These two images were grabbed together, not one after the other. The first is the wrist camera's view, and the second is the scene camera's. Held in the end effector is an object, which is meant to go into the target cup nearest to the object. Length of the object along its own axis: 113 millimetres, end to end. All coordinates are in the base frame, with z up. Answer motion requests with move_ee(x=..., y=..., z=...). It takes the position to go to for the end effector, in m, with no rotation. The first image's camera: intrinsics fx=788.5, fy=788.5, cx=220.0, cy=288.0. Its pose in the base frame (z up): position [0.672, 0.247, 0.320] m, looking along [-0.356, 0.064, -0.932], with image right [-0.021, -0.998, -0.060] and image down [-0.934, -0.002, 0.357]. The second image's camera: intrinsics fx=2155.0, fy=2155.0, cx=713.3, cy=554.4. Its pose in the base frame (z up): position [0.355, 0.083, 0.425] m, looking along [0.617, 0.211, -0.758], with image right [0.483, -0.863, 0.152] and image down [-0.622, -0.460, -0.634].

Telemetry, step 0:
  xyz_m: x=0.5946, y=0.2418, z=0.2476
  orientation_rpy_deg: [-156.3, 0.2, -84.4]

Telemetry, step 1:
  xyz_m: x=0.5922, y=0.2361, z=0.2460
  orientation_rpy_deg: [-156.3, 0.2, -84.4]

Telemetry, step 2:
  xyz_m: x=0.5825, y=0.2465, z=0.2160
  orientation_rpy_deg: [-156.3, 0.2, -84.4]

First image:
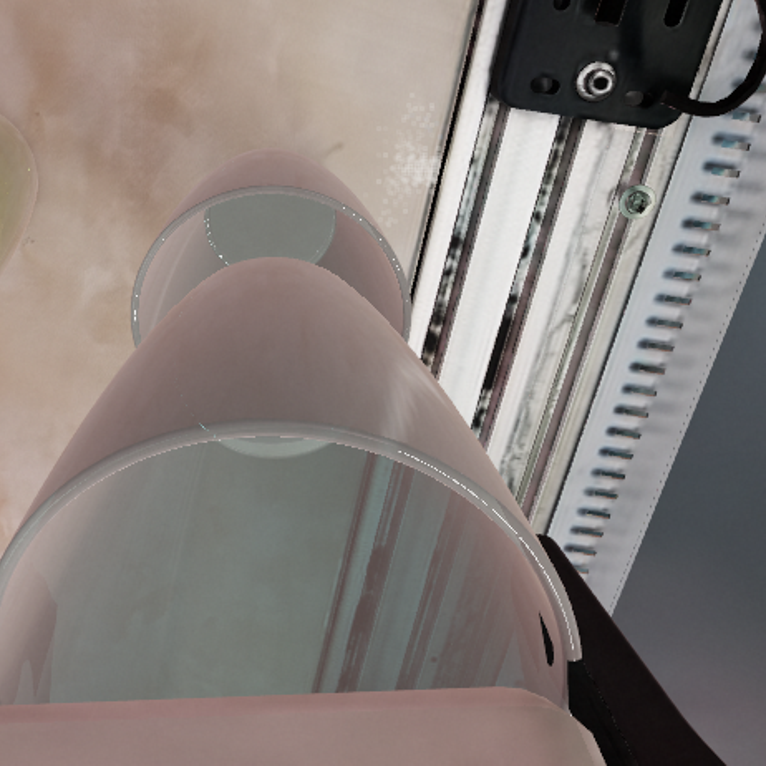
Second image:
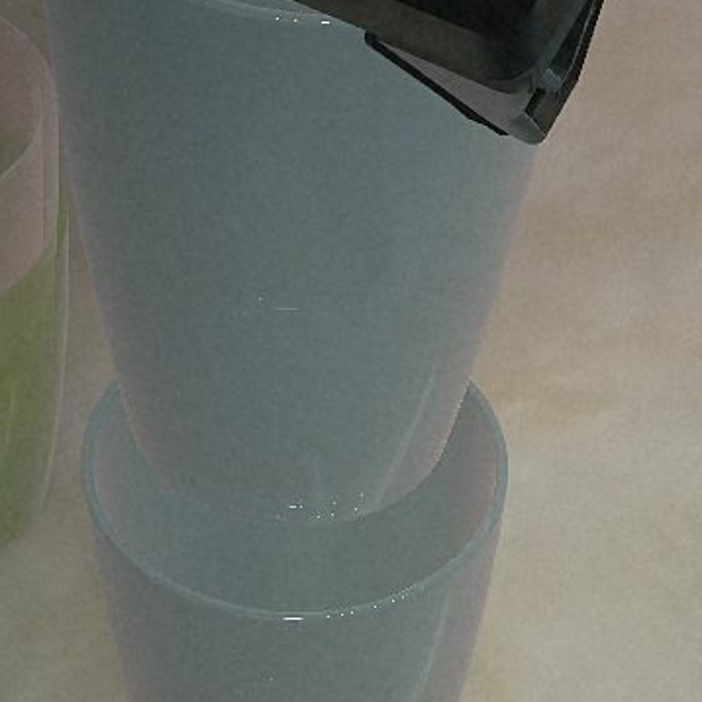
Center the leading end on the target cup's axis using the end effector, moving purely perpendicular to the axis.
move_ee(x=0.5864, y=0.2476, z=0.2160)

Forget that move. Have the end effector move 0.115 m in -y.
move_ee(x=0.5825, y=0.1315, z=0.2160)

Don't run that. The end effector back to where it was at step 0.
move_ee(x=0.5946, y=0.2418, z=0.2476)
